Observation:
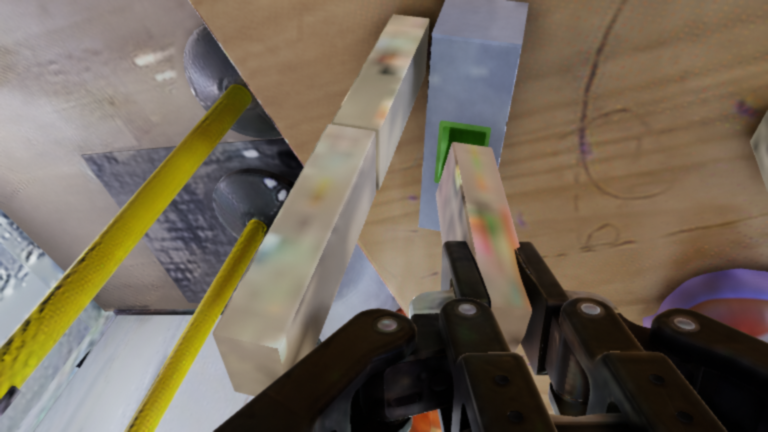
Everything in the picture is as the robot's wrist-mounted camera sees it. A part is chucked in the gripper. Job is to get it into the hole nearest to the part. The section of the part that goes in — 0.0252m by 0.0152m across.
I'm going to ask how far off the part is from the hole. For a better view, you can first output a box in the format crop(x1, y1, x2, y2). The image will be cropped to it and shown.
crop(350, 60, 580, 290)
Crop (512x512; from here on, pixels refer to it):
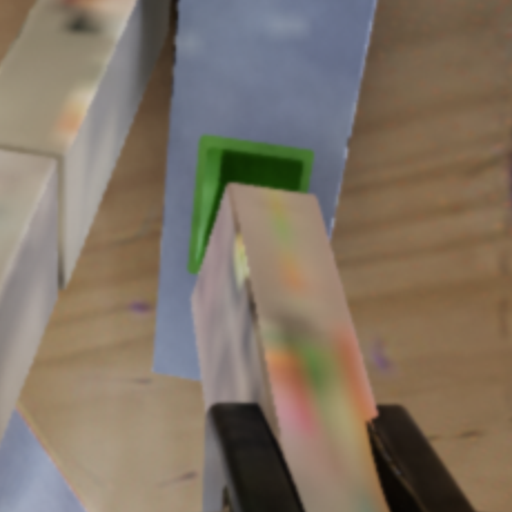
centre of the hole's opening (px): (247, 215)
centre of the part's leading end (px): (251, 248)
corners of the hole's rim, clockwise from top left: (207, 146), (304, 160), (284, 279), (195, 264)
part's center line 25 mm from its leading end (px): (269, 347)
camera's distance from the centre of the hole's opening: 22.0 cm
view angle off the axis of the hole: 38°
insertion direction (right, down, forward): [0.24, -0.68, 0.69]
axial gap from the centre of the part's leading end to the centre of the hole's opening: 11 mm
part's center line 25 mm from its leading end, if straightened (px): (227, 351)
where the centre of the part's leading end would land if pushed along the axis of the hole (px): (261, 207)
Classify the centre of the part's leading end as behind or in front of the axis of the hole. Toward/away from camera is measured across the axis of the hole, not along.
in front
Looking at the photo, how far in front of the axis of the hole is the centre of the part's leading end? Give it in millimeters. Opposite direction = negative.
2
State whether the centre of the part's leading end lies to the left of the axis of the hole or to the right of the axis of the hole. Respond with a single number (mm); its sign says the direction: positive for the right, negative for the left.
2
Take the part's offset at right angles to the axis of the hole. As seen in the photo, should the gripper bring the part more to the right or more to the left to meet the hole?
It should bring it more to the left.
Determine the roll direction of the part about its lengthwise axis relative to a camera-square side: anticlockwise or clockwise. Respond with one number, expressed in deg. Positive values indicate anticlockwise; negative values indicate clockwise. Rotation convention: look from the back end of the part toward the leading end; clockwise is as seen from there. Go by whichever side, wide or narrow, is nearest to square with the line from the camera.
-24
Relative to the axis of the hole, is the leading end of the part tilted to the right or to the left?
left
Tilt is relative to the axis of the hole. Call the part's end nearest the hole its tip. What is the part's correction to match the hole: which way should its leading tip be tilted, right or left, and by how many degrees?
Right, 14 degrees
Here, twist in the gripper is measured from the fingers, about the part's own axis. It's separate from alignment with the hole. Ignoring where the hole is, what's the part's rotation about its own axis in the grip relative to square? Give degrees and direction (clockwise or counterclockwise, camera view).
9° clockwise
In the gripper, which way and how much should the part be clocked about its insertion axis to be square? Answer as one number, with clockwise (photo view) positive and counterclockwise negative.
-9°
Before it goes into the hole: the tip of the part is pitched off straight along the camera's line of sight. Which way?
Away from the lens
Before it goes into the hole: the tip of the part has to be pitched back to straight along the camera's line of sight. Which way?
Toward the lens
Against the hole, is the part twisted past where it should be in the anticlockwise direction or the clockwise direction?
clockwise
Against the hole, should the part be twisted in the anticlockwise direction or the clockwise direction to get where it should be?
anticlockwise
